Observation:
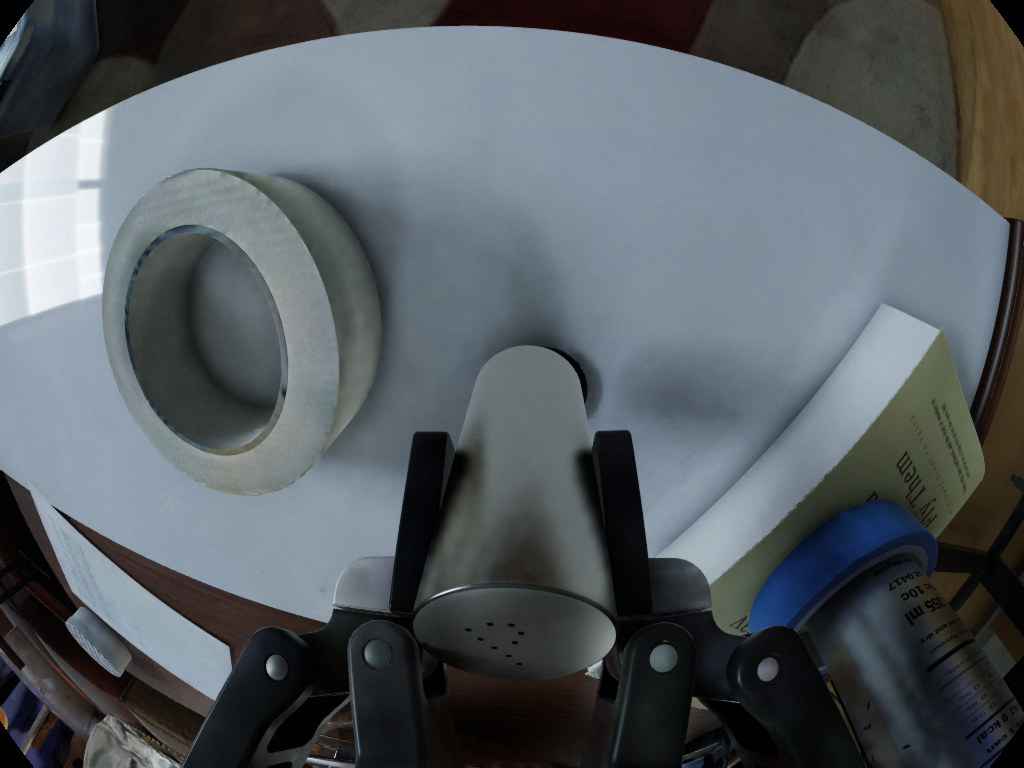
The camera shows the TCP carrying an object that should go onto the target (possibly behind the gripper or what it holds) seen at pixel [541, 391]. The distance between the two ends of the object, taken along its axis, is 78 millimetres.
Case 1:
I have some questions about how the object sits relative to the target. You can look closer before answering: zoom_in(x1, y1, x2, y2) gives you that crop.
zoom_in(290, 170, 810, 690)
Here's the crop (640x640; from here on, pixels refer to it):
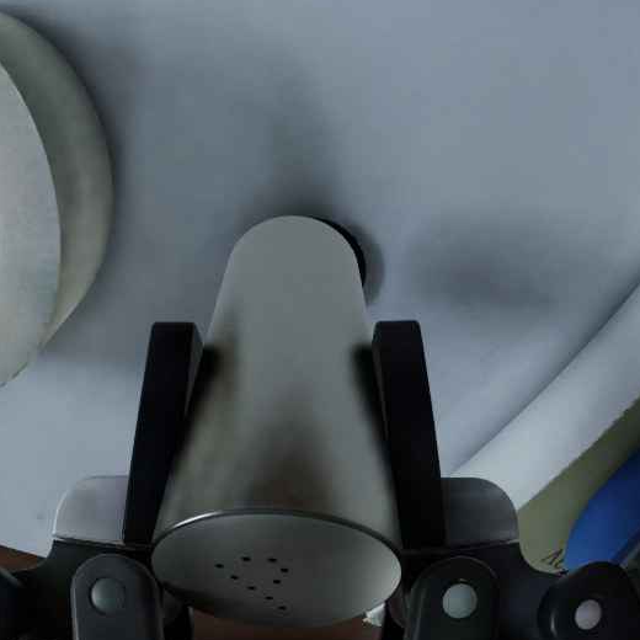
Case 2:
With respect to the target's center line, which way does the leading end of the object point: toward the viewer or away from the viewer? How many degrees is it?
Toward, 6.6°
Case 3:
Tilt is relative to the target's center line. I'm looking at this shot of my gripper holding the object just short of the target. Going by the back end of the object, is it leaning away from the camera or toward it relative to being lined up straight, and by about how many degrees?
Away from the camera, 6.6°
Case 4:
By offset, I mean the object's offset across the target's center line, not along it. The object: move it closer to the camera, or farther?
Farther
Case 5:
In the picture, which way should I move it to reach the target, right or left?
right
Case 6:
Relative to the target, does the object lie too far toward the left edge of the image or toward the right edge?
It lies too far toward the left edge.
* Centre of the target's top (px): (309, 272)
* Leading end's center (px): (292, 277)
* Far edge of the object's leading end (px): (293, 331)
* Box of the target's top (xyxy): [251, 217, 366, 324]
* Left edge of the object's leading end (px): (227, 277)
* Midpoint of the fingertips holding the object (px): (286, 348)
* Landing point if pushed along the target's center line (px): (293, 246)
